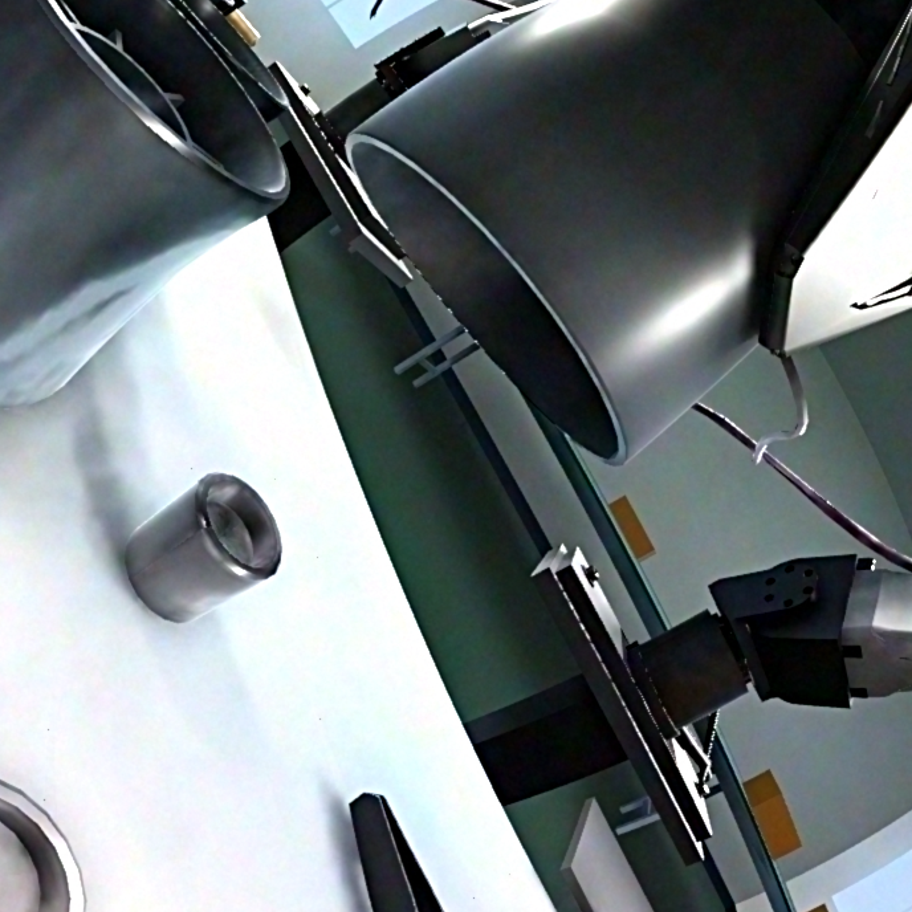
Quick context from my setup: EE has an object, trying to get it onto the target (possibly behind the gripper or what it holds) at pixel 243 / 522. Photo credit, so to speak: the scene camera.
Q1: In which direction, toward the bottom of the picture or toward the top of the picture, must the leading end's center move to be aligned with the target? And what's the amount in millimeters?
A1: down, 7.1 mm
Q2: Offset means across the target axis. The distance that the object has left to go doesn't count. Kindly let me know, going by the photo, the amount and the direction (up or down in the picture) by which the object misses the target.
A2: Up, 7.1 mm
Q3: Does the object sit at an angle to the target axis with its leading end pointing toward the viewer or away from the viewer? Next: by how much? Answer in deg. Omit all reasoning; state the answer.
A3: toward, 12 degrees
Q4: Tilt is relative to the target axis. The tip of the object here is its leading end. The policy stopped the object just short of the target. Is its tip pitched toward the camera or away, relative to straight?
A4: Its tip is pitched toward the camera.
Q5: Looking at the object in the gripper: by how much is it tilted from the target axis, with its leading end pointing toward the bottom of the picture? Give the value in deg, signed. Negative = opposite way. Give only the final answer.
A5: 8
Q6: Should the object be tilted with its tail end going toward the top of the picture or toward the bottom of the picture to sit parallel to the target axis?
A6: down
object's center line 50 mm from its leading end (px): (727, 116)
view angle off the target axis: 55 degrees
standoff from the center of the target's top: 44.6 mm
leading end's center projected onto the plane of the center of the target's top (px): (220, 479)
